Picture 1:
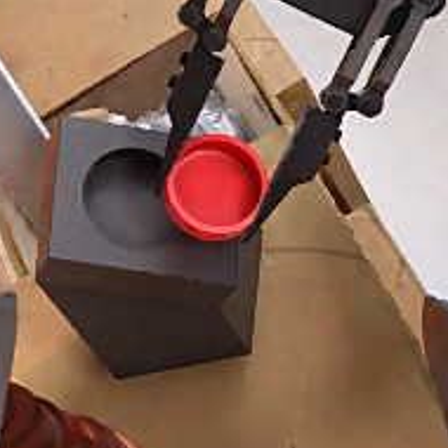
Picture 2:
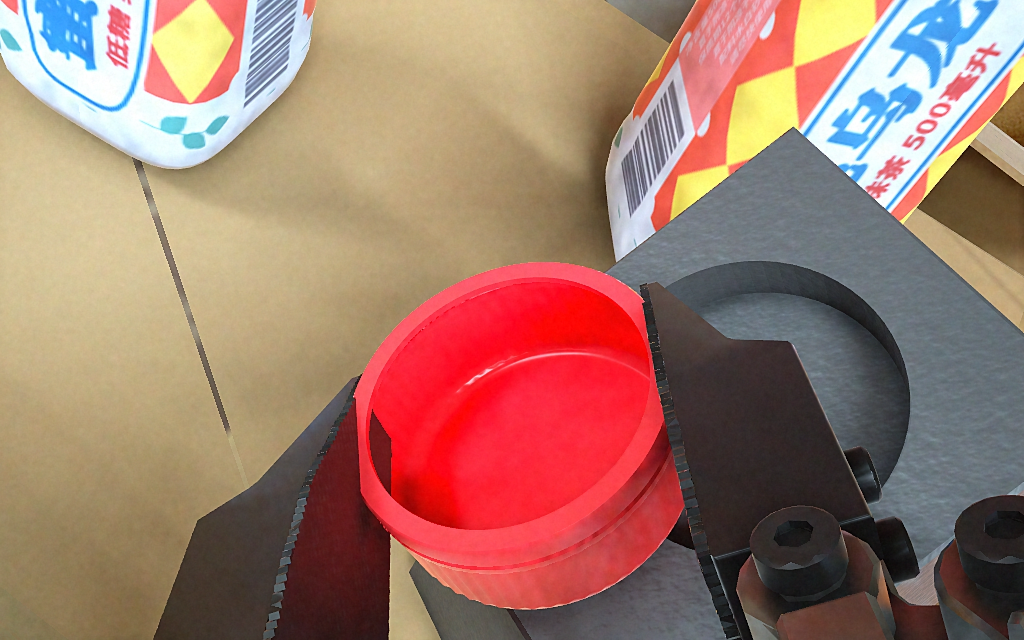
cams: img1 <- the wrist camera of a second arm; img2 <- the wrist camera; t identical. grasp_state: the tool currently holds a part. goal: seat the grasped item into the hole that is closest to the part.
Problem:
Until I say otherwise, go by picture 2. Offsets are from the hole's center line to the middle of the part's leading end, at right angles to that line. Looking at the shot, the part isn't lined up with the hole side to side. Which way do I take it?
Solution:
Right
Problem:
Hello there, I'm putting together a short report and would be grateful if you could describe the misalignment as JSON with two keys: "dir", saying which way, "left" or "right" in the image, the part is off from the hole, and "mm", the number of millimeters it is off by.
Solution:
{"dir": "left", "mm": 22.9}
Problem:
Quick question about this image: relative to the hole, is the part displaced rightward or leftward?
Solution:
It's displaced leftward.
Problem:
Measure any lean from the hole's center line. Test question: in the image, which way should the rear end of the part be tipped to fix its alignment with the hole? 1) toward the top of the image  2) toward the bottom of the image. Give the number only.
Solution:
2
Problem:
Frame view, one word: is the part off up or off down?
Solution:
down
